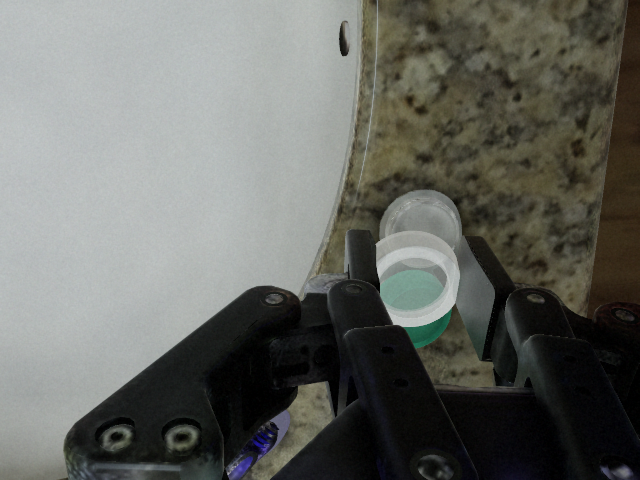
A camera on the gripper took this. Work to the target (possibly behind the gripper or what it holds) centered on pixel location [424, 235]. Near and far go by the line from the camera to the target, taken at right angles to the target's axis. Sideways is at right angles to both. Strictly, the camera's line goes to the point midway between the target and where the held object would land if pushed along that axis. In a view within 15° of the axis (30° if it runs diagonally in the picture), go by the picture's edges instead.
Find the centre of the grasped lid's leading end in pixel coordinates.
(408, 274)
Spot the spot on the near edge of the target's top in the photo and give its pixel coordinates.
(407, 206)
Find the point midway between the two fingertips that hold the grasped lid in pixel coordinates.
(412, 259)
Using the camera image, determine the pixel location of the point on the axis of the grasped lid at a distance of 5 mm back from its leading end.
(411, 282)
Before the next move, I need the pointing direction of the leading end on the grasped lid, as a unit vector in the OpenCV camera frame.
[0.01, -0.46, 0.89]
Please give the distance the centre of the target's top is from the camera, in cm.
21.0 cm
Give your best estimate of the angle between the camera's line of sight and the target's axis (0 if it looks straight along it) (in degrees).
27°
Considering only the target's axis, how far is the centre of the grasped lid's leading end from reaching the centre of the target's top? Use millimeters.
29 mm
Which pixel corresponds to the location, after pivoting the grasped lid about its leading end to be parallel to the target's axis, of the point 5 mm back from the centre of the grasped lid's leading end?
(412, 281)
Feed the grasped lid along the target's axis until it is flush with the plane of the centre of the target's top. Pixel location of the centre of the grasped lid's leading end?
(391, 240)
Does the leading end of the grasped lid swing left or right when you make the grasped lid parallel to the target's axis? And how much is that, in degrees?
left, 7°
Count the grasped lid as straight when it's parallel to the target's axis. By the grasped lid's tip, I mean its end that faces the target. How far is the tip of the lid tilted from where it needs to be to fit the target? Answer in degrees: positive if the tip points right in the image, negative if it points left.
+7°
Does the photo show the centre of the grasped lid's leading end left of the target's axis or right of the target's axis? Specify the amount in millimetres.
left, 11 mm
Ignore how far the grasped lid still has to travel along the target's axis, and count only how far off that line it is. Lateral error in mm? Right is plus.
-11 mm
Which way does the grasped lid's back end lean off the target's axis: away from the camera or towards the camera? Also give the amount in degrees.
away, 2°
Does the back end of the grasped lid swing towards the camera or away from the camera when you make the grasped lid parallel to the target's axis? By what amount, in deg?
towards, 2°
